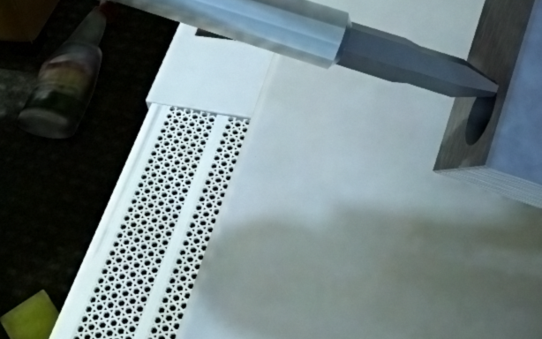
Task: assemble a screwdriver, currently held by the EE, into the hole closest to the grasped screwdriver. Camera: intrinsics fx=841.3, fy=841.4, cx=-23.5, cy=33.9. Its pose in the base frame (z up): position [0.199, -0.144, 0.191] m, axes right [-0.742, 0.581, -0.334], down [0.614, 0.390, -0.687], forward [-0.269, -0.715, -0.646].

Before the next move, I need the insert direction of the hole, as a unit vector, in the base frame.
[-0.41, 0.84, -0.34]

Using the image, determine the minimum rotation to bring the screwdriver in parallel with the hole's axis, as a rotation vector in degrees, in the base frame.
[0, 0, 0]

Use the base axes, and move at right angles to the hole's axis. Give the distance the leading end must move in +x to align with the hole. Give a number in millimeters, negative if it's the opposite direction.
-0.8

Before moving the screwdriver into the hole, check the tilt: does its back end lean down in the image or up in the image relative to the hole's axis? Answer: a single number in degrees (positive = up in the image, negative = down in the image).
0

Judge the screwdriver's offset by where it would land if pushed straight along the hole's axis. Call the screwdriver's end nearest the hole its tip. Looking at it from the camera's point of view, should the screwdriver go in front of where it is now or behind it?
behind

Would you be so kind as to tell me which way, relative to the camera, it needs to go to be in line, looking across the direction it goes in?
Away from the camera

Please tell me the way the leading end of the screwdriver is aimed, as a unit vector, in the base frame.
[-0.41, 0.84, -0.35]
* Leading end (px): (495, 89)
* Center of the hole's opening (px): (480, 112)
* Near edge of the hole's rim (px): (491, 116)
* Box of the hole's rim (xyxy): [465, 79, 497, 145]
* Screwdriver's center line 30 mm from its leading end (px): (280, 23)
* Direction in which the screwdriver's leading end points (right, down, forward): [0.91, 0.32, -0.27]
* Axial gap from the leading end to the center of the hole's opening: 1.4 mm
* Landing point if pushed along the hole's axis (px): (505, 93)
